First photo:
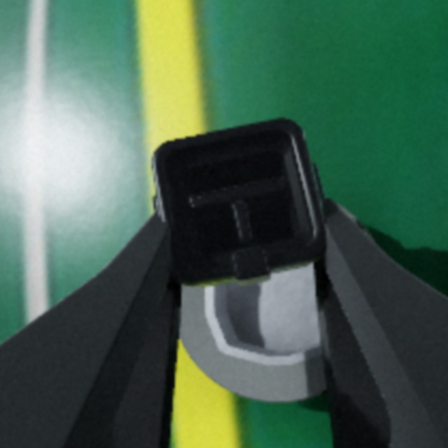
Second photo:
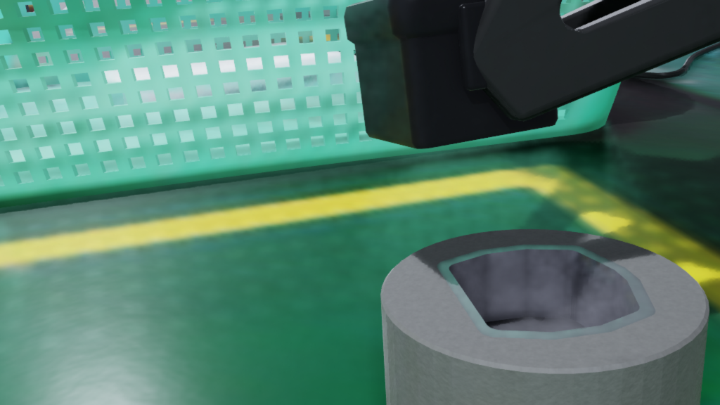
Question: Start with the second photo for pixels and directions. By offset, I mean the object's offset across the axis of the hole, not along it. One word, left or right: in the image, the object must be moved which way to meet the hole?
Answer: right

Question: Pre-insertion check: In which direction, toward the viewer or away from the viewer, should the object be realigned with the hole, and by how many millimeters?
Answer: Away from the viewer, 7.8 mm

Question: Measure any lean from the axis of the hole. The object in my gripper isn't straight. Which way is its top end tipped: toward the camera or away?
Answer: Away from the camera.

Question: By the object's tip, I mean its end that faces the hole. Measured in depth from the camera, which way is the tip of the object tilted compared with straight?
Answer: Toward the camera

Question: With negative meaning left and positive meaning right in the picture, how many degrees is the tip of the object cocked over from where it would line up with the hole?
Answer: 5°

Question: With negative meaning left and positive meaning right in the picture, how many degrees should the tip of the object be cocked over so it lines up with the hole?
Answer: -5°

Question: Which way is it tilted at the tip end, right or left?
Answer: right
